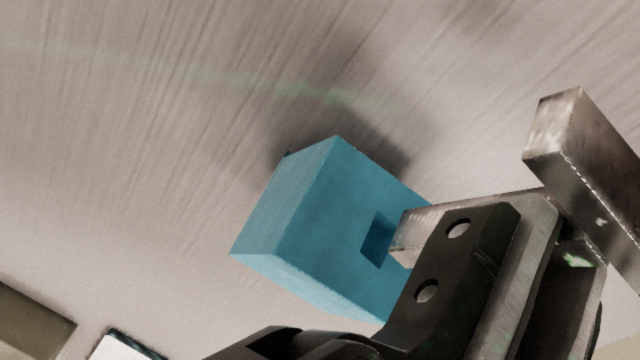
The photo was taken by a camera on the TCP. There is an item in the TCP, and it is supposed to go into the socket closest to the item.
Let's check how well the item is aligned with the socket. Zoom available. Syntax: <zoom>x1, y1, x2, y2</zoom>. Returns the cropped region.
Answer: <zoom>300, 160, 470, 330</zoom>
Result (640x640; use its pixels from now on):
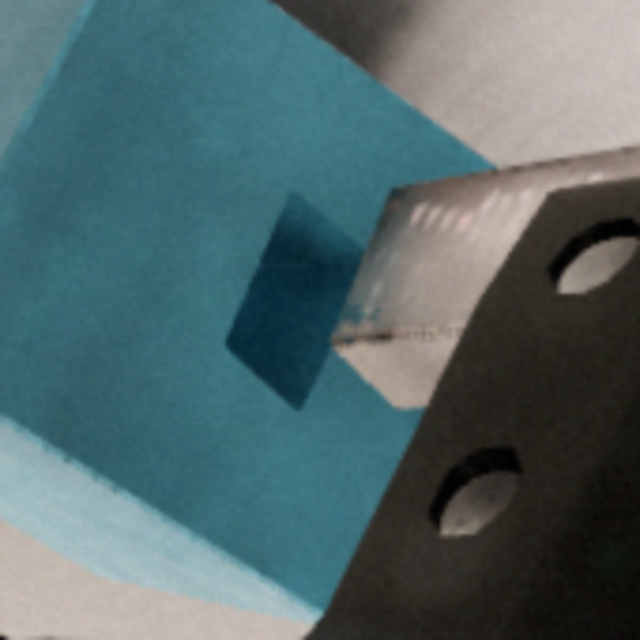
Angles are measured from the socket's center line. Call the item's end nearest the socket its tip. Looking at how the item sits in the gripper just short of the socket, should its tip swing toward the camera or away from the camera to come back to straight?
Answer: Its tip should swing 4° away from the camera.
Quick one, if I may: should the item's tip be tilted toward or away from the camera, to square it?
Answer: Away
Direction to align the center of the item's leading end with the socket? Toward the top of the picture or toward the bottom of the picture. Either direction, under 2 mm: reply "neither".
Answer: neither
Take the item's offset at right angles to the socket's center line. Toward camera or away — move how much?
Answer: 5.1 mm away from the camera.
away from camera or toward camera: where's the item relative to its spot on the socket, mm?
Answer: toward camera, 5.1 mm
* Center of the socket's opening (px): [296, 300]
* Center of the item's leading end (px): [392, 297]
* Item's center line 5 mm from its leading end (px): [436, 294]
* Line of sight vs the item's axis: 39°
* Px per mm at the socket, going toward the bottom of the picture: 12.0
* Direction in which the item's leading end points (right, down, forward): [-0.50, 0.14, 0.86]
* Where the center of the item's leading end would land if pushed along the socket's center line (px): [244, 304]
